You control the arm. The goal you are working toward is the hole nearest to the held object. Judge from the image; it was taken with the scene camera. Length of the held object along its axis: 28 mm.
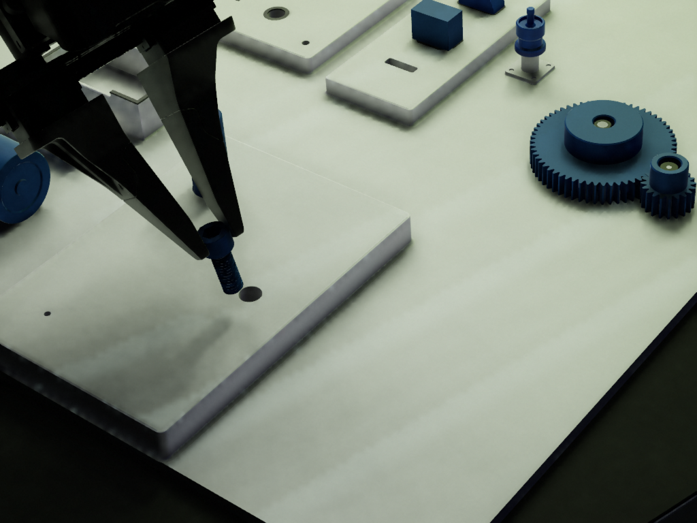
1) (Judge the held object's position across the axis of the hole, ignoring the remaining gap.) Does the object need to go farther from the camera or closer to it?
Farther from the camera, by 6.4 mm.
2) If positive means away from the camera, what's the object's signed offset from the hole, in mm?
-6.4 mm
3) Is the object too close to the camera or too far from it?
Too close
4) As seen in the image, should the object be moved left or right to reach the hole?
Right
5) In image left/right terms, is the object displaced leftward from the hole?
Yes
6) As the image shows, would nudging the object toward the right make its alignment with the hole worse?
No
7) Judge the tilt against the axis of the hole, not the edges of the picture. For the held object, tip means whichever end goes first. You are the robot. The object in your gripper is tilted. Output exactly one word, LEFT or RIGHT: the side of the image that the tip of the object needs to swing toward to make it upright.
LEFT
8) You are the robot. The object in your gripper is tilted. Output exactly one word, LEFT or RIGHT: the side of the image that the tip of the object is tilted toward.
RIGHT
